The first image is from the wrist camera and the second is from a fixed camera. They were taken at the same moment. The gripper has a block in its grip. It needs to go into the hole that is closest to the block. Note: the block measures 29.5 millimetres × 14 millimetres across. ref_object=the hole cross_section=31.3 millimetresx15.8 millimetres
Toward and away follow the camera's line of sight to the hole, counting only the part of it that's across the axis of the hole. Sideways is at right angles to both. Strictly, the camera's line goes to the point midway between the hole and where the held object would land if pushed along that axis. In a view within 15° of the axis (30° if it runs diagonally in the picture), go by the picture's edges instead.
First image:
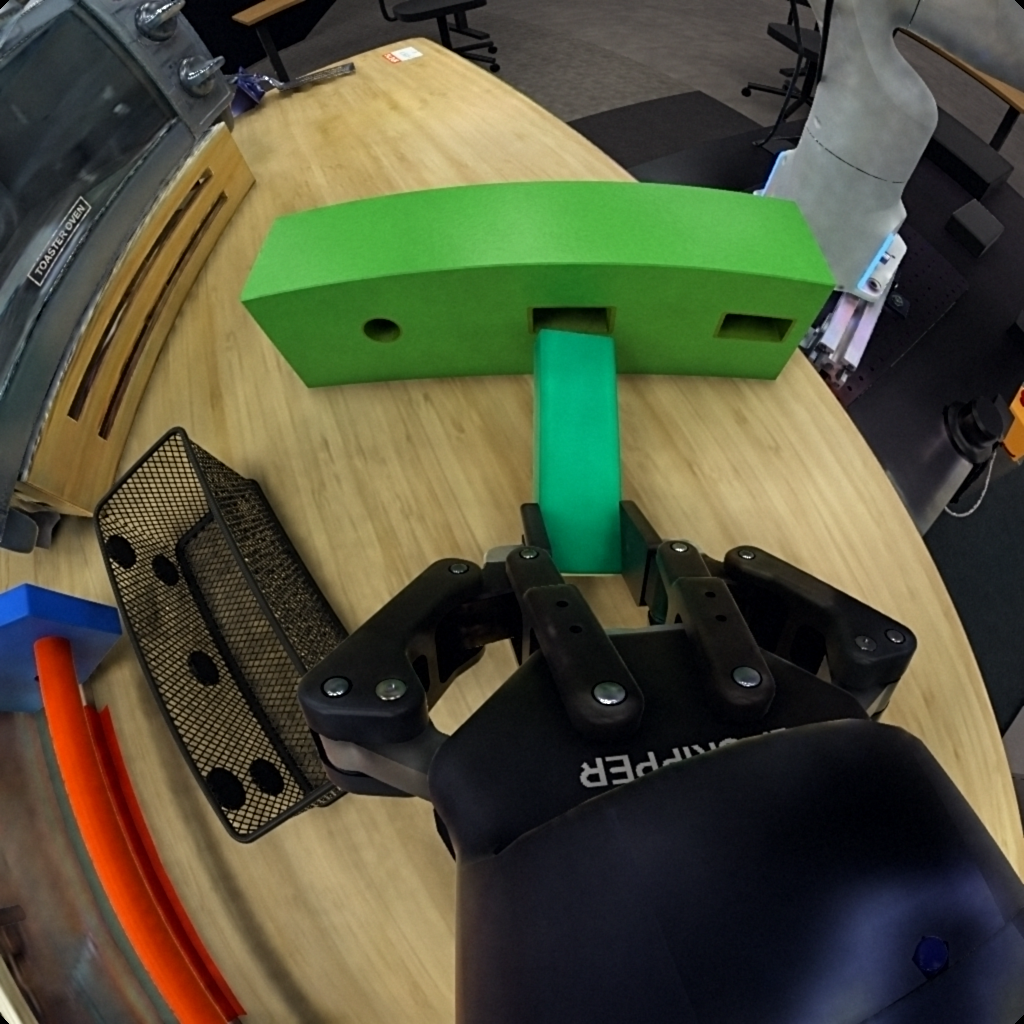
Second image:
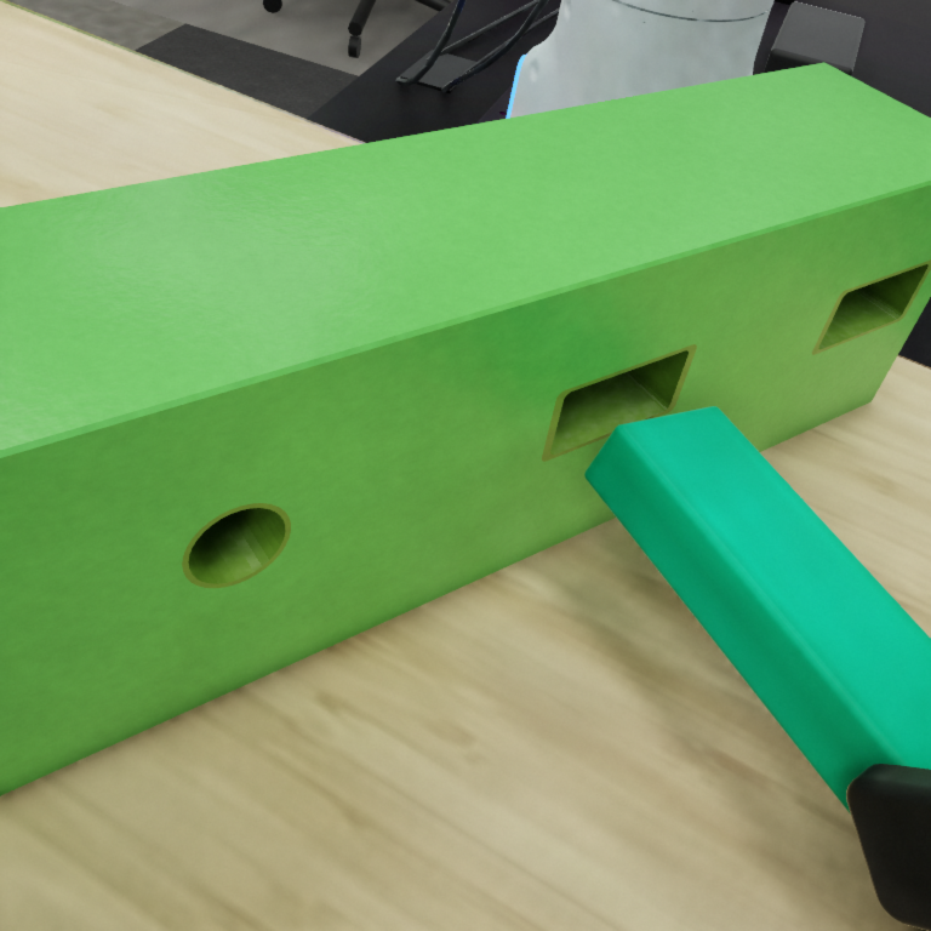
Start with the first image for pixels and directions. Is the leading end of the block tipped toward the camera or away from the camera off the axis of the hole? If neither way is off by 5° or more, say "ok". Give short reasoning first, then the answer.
If it were straight, the block would be seen about 52° from end-on
It's seen about 60° from end-on
Its rear end leans 60 - 52 = 8° away from the camera, so its leading end points toward the camera
Answer: toward
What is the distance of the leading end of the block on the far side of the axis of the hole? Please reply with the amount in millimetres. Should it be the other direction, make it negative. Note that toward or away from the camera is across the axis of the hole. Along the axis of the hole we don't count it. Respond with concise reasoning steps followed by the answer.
The first image: leading end at [573, 340], hole at [571, 320]
The second image: leading end at [650, 438], hole at [620, 402]
Let g be the gap along the axis, d the offset away from the first image's camera, and s the offset to the right in the first image
s ≈ 0.3 mm
In the first image it looks 8.2 mm out along the axis: 0.76 g + 0.65 d = 8.2
In the second image it looks 1.1 mm across the axis (down is positive): 0.66 d - 0.75 s = 1.1
Solving: g = 9.1 mm, d = 2.0 mm
Answer: 2.0
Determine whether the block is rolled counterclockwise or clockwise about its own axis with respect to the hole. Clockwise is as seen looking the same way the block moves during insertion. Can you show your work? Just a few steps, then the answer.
Across its leading end, its midline runs from [536, 336] to [608, 345]
Matched to the hole, that would run from [535, 340] to [610, 341]
So it's rolled about 13° clockwise
Answer: clockwise
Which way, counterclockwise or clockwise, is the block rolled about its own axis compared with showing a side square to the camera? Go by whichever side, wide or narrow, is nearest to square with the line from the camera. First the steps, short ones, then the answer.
Across its leading end, its midline runs from [536, 336] to [608, 345]
Square to the camera, that would run from [535, 341] to [610, 340]
So it's rolled about 16° clockwise
Answer: clockwise
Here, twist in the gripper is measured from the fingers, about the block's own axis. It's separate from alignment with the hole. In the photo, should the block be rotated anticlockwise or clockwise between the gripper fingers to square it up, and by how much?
It should be rotated 6° anticlockwise between the fingers.
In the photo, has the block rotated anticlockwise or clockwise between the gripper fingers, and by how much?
It has rotated 6° clockwise between the fingers.
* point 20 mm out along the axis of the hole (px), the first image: [573, 360]
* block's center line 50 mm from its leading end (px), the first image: [576, 461]
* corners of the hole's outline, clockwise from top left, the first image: [531, 308], [612, 307], [608, 332], [533, 333]
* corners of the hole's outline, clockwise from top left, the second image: [565, 393], [690, 349], [668, 409], [549, 456]
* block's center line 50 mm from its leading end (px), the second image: [834, 653]
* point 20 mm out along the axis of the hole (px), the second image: [690, 468]
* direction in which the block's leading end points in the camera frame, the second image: [-0.52, -0.72, 0.45]
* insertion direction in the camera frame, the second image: [-0.55, -0.63, 0.55]
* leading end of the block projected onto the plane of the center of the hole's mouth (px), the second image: [619, 409]
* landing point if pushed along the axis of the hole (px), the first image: [572, 323]
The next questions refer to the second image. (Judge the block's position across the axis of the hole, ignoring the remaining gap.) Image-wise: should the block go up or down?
Up
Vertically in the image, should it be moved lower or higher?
Higher
